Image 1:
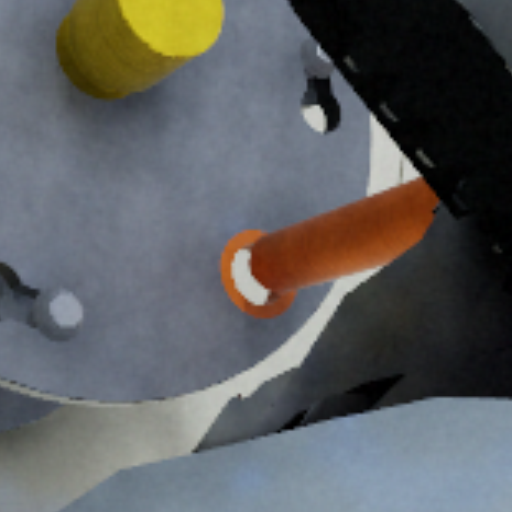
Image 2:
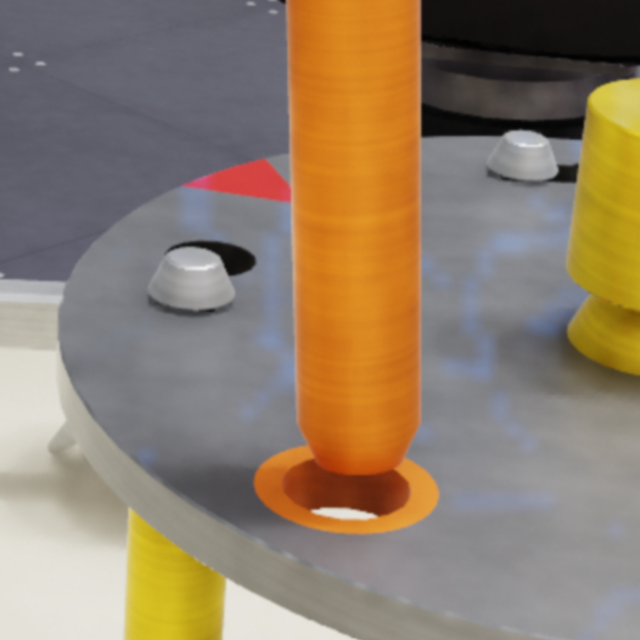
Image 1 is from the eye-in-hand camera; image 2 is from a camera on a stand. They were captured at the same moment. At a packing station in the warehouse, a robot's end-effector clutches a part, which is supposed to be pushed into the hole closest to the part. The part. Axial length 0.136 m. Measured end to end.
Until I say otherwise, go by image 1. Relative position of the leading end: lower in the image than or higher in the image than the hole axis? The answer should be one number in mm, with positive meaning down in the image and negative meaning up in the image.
-0.9
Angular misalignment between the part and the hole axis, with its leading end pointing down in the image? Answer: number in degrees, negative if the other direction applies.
-1.6
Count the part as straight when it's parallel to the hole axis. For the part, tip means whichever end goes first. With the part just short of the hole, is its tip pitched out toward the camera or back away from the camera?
Back away from the camera
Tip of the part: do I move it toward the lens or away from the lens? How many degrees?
Toward the lens, 8.0°
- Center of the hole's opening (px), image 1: x=259, y=273
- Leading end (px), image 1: x=268, y=265
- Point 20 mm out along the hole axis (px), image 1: x=318, y=251
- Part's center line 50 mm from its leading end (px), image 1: x=408, y=220
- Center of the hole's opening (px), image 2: x=347, y=487
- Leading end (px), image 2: x=359, y=458
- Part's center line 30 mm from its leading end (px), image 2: x=355, y=155
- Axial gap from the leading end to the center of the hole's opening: 3.2 mm
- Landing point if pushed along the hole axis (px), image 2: x=356, y=487
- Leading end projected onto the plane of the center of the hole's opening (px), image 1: x=259, y=269
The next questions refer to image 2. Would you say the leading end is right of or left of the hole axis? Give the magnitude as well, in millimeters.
Right, 1.0 mm
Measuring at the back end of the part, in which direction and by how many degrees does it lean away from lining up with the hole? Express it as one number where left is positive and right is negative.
+5.7°
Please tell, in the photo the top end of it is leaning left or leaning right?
left
